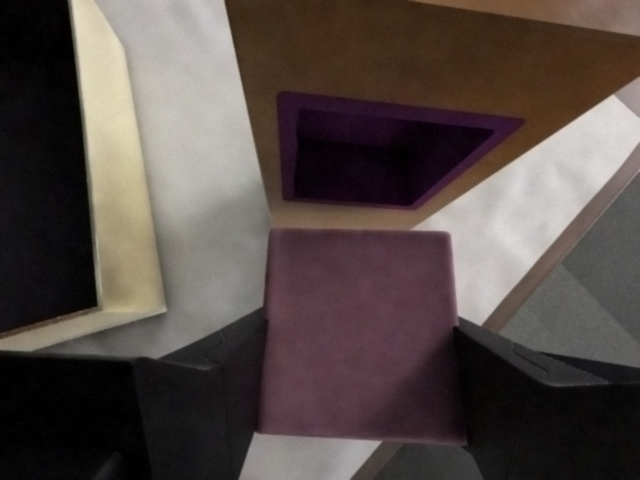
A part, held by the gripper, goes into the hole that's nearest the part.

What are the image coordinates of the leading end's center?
(352, 246)
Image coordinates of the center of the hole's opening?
(370, 171)
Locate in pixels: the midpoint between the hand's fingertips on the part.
(351, 314)
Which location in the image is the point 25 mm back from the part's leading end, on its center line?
(351, 304)
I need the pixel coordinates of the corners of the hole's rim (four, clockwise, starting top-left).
(296, 107), (498, 129), (410, 206), (293, 197)
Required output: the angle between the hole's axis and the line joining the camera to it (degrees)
60.8
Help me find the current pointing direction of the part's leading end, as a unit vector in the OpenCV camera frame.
[0.03, -0.97, 0.23]
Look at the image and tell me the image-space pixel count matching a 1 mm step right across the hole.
2.5
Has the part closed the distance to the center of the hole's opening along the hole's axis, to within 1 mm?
No
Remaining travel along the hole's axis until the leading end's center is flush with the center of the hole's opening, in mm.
28.2 mm
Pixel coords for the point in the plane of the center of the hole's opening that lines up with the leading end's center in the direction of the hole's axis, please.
(352, 188)
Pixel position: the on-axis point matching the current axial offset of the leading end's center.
(371, 237)
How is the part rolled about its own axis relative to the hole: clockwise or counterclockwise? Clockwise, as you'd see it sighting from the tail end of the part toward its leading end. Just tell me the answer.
Counterclockwise
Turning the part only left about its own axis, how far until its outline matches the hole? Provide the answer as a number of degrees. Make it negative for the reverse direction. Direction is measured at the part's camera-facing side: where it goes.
-8.6
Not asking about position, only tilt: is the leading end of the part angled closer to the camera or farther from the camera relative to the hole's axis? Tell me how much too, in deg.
1.8° closer
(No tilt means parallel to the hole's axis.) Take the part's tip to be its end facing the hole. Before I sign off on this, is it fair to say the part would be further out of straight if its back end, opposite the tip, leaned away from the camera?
Yes
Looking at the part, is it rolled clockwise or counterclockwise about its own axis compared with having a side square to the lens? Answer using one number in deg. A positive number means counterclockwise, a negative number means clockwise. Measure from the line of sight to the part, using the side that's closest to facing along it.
-4.2
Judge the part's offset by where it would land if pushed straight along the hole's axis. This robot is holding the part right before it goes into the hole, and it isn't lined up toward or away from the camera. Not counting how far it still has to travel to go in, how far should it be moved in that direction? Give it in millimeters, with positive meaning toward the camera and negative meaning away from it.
+15.2 mm
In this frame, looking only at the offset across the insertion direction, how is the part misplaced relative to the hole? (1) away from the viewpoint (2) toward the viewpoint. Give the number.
1
